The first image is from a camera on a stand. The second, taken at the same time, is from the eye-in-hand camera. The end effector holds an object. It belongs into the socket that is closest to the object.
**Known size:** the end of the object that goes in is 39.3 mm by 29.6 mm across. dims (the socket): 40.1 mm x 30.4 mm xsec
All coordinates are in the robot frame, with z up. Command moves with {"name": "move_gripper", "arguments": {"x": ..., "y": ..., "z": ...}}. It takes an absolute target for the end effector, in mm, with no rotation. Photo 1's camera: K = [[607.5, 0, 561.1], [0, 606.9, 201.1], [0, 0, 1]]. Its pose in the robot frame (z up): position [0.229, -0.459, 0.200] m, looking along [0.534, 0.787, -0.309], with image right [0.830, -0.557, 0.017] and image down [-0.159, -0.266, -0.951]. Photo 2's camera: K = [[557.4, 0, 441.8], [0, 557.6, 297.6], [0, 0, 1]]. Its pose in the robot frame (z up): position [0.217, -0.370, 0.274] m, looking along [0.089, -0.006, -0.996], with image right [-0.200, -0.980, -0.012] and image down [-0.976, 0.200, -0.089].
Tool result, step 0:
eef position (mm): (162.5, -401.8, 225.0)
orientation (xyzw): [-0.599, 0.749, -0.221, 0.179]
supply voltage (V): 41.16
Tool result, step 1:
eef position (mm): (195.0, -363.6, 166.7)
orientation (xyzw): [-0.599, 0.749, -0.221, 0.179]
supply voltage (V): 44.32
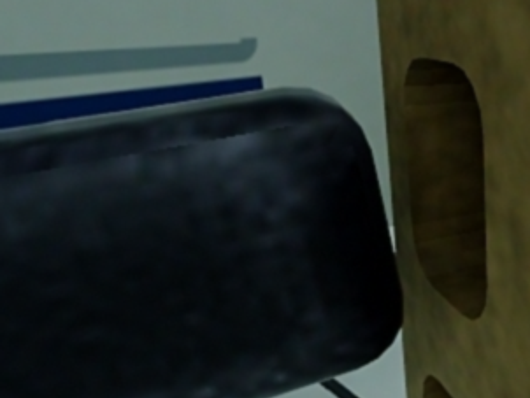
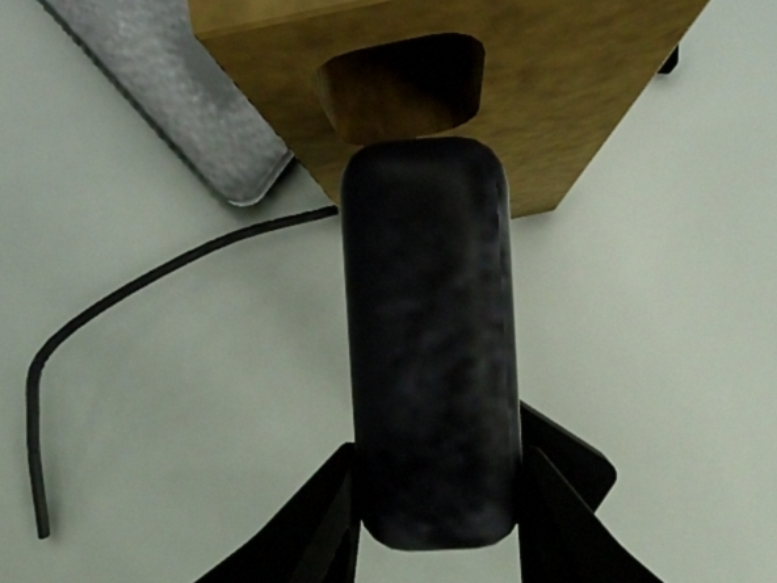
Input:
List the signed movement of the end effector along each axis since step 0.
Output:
(32.5, 38.2, -58.3)

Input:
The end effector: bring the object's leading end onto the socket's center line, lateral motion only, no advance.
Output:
{"name": "move_gripper", "arguments": {"x": 195.0, "y": -361.9, "z": 168.4}}

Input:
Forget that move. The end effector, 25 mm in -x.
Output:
{"name": "move_gripper", "arguments": {"x": 170.0, "y": -363.6, "z": 166.7}}
